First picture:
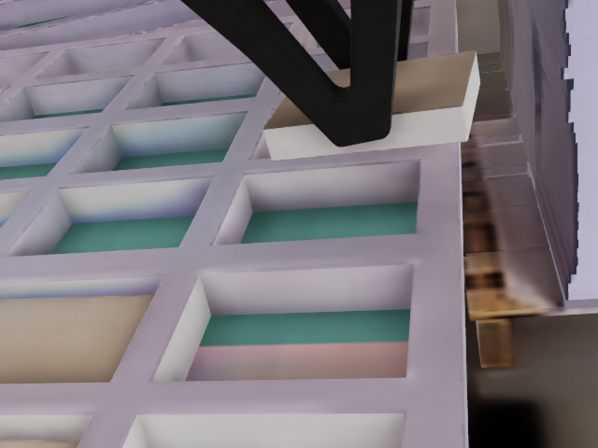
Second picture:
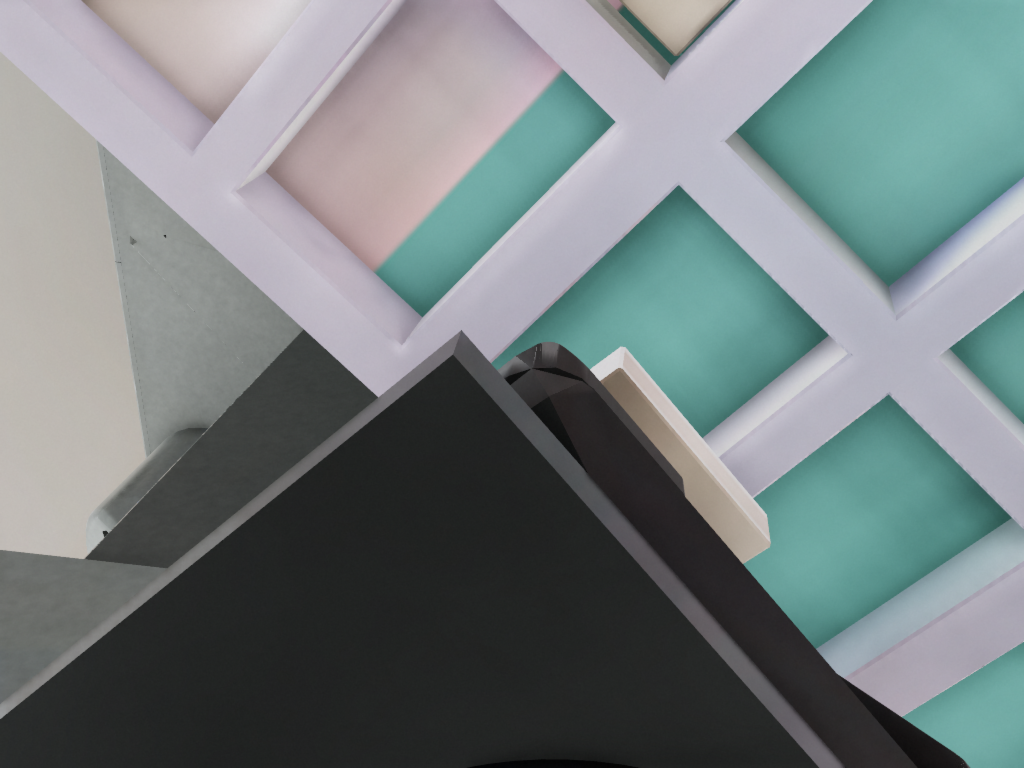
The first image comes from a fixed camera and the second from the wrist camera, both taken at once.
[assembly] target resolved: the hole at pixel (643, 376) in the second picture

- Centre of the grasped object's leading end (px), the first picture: [378, 121]
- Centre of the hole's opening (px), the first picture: [321, 200]
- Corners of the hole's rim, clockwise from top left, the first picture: [243, 173], [421, 160], [416, 234], [210, 245]
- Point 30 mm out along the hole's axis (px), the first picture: [304, 105]
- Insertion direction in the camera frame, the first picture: [0.17, 0.84, 0.51]
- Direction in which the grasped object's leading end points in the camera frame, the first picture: [0.24, 0.84, 0.48]
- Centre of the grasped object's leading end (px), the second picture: [570, 518]
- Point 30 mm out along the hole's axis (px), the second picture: [624, 456]
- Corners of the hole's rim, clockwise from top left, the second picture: [454, 396], [678, 183], [850, 354], [613, 542]
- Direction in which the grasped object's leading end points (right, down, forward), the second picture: [0.13, -0.37, 0.92]
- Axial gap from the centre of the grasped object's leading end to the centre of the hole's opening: 21.2 mm
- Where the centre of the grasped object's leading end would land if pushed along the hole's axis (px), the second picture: [588, 458]
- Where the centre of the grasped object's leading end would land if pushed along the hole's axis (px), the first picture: [387, 188]

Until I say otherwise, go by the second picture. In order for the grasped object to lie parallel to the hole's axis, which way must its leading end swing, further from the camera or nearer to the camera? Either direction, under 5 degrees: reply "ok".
ok

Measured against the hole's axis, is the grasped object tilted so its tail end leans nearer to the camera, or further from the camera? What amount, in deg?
3 degrees nearer

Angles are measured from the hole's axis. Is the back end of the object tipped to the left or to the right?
right

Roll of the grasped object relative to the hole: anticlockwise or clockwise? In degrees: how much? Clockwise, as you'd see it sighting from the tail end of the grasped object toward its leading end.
6 degrees clockwise

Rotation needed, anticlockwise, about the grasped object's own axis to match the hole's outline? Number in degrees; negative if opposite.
6

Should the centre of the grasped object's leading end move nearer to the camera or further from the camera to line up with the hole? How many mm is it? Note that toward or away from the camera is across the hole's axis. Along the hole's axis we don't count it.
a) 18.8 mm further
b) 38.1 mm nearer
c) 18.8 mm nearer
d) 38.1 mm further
c

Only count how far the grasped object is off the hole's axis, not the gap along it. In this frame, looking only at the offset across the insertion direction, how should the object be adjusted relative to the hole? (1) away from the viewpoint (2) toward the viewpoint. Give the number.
2

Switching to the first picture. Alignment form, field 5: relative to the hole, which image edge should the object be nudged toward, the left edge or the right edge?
Left edge
